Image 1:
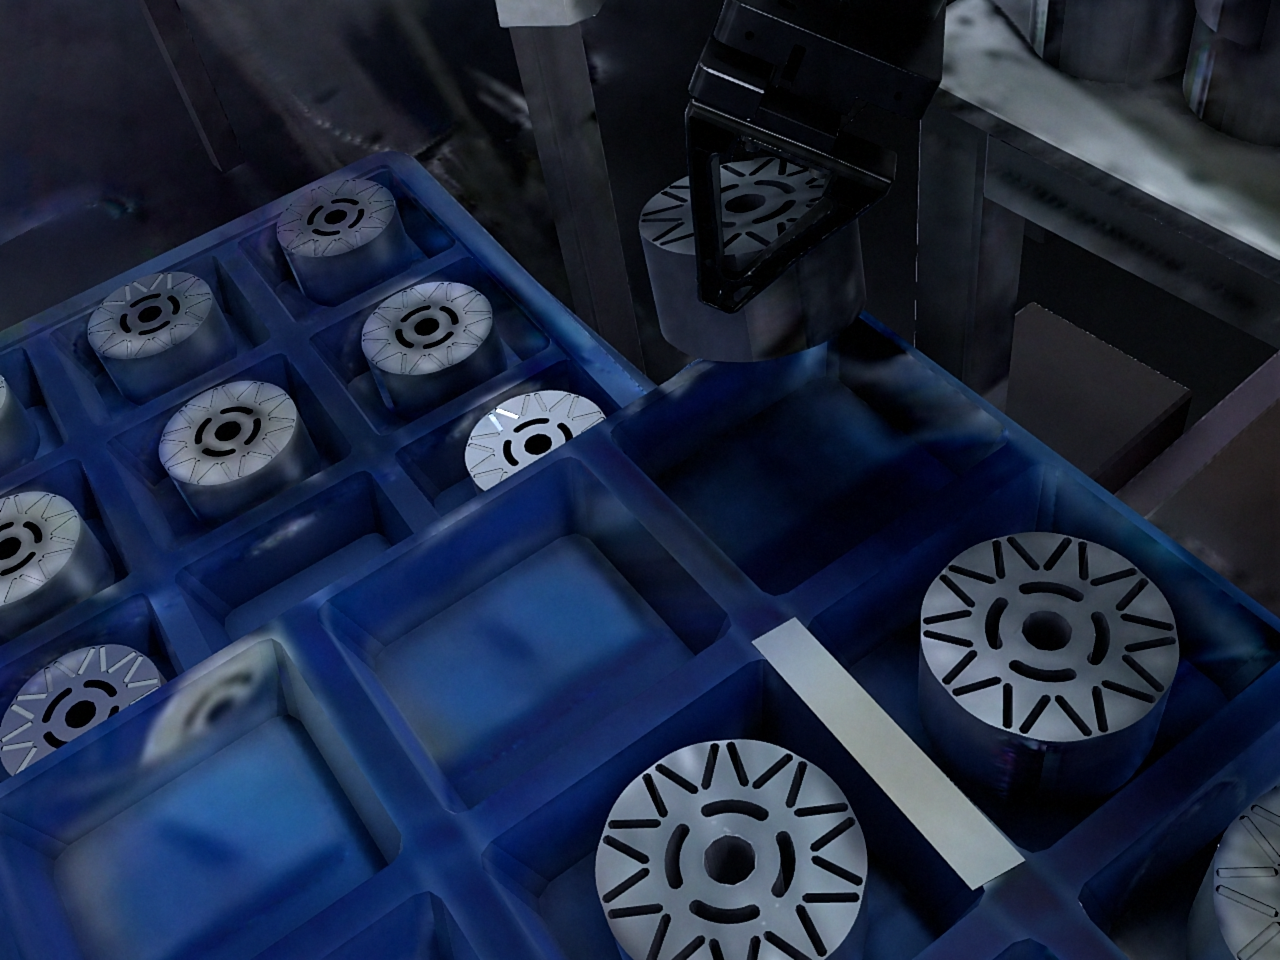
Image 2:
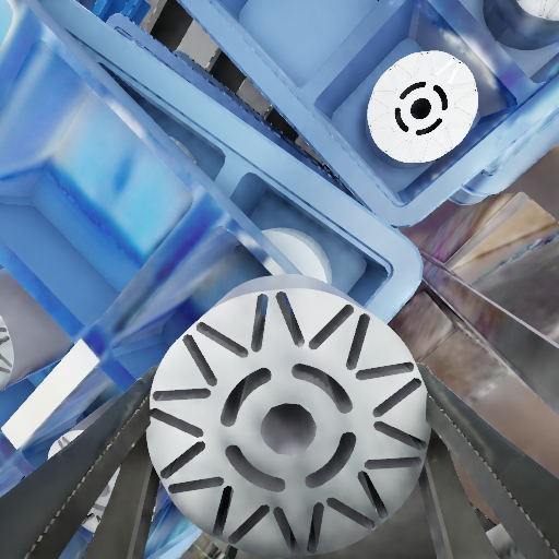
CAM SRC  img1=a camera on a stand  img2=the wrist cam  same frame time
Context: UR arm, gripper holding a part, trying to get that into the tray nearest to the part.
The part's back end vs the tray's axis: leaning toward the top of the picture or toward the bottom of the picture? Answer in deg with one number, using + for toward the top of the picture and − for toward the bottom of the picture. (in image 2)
6
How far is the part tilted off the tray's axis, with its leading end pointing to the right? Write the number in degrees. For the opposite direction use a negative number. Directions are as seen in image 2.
-13
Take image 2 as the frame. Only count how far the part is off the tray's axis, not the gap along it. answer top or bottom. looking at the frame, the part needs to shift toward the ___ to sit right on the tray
bottom
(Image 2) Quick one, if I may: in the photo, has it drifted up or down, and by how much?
Up, 17.4 mm
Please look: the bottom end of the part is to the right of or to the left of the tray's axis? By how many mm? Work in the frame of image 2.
Right, 34.2 mm
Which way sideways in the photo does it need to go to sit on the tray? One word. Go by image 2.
left
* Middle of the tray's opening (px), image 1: [804, 434]
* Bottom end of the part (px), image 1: [762, 306]
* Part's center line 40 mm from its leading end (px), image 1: [745, 204]
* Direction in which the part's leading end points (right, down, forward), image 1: [0.19, 0.80, 0.57]
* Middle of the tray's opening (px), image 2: [231, 366]
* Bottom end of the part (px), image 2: [285, 369]
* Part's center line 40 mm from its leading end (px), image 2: [288, 428]
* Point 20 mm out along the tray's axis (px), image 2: [215, 387]
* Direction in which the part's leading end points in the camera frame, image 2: [0.00, -0.11, 0.99]
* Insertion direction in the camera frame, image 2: [0.22, -0.20, 0.95]
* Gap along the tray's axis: 29.4 mm
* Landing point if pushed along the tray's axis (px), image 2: [298, 340]
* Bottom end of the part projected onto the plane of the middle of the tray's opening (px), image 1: [767, 364]
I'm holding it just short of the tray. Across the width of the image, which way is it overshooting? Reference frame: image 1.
To the left.
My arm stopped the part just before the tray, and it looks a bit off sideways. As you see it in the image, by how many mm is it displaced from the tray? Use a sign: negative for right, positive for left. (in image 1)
+11.4 mm
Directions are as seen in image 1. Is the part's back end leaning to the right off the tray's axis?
No
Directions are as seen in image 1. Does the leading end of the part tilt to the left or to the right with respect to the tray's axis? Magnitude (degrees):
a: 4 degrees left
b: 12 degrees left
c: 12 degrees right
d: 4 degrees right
d
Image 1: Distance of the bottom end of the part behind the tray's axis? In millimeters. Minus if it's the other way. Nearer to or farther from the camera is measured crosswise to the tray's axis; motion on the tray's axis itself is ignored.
36.7
